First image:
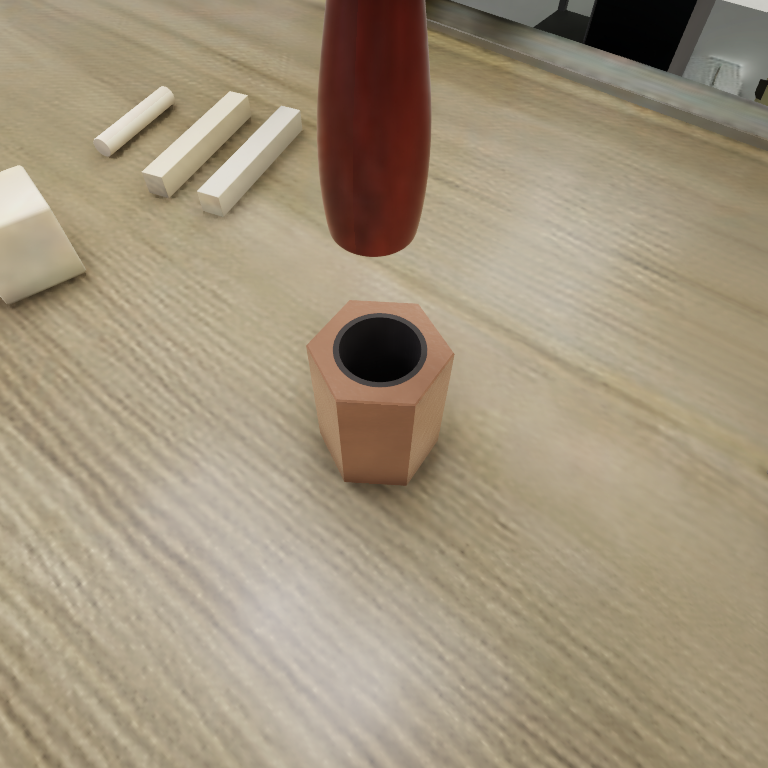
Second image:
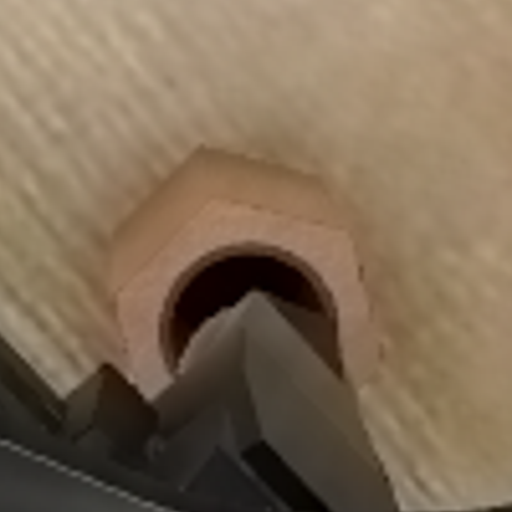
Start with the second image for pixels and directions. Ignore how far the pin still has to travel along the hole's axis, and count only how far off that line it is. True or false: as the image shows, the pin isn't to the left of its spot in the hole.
False
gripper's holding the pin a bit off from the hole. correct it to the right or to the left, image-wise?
to the right
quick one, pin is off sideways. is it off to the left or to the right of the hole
to the left
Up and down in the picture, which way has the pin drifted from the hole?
Up
